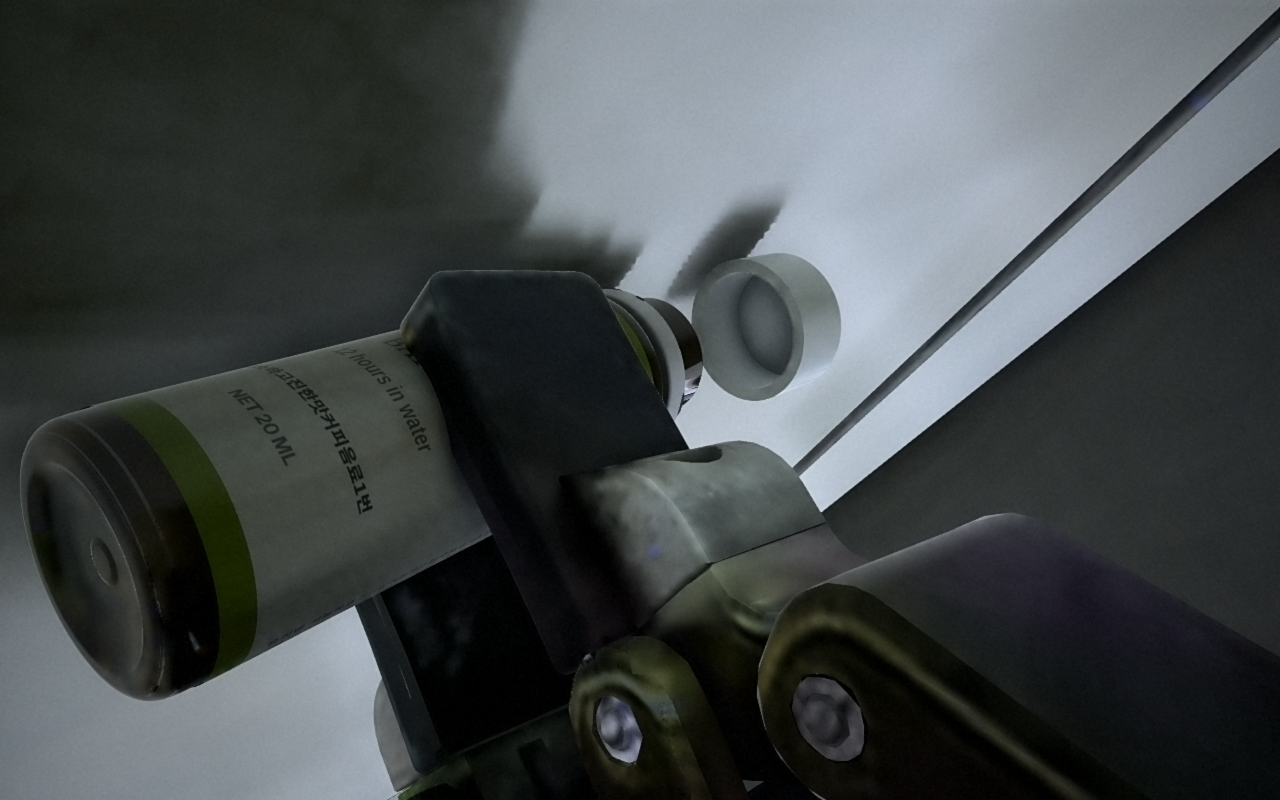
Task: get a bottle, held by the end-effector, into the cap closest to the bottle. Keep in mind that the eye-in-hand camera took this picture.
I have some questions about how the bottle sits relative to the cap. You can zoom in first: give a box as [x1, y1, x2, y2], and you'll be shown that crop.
[280, 0, 950, 670]
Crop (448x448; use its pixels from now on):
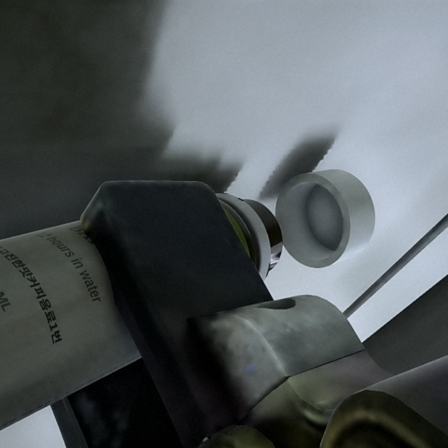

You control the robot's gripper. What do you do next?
Tilt the bottle's rear end 3° up in the image and 8° away from the camera, pivoting on its leading end. Move the bottle 3.1 mm toward the camera. Then push it straight in.
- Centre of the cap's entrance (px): [310, 221]
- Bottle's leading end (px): [250, 237]
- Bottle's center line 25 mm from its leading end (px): [170, 267]
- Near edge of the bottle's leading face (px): [281, 228]
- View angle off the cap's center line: 41°
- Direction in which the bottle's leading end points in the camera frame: [0.59, -0.26, 0.77]
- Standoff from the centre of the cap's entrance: 16.2 mm
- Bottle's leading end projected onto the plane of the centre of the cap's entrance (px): [300, 223]
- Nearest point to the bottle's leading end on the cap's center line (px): [261, 234]
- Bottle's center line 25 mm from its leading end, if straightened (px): [155, 262]
